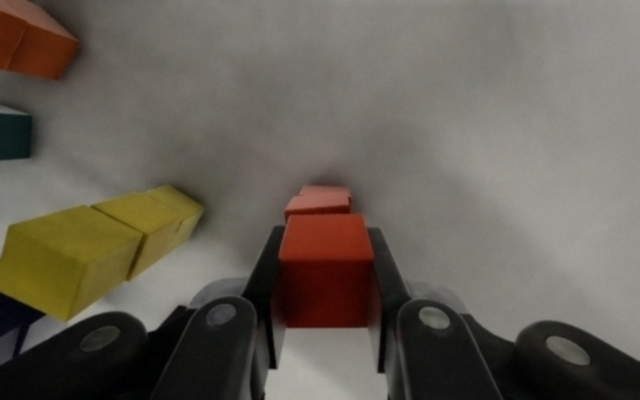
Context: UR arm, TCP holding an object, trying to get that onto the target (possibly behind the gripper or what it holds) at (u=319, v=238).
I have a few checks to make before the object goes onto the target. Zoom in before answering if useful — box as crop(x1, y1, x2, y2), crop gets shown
crop(270, 140, 420, 290)
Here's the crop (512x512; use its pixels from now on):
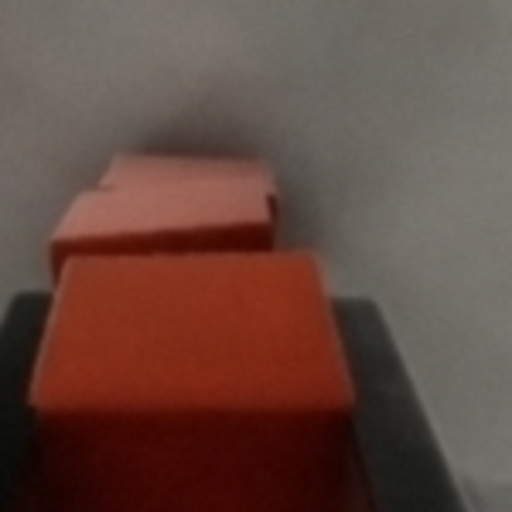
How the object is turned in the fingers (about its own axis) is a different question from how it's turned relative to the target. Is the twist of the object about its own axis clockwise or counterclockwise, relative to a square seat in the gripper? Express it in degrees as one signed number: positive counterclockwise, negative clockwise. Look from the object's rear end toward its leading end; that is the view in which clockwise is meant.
+2
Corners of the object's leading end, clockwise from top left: (65, 254), (316, 248), (311, 451), (85, 454)
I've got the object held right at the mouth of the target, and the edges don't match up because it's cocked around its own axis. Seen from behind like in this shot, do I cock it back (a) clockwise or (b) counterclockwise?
b
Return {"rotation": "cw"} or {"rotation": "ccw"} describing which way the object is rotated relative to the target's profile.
{"rotation": "cw"}
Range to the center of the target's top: 10.4 cm
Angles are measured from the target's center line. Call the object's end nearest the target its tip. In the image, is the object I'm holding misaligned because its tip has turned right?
No
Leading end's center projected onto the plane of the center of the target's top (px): (195, 332)
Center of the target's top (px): (170, 337)
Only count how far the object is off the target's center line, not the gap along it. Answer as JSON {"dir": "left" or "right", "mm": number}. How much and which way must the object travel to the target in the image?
{"dir": "left", "mm": 2.8}
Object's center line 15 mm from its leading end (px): (193, 449)
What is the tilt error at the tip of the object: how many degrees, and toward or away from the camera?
10° toward the camera
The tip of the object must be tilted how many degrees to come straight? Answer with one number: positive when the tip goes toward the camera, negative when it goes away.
-10°
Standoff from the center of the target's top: 0.0071 m
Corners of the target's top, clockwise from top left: (45, 240), (273, 220), (290, 431), (74, 446)
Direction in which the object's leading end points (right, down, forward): [0.03, -0.41, 0.91]
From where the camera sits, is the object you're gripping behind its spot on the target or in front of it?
In front
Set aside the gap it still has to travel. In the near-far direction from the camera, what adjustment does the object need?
Move it farther from the camera.
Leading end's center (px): (194, 357)
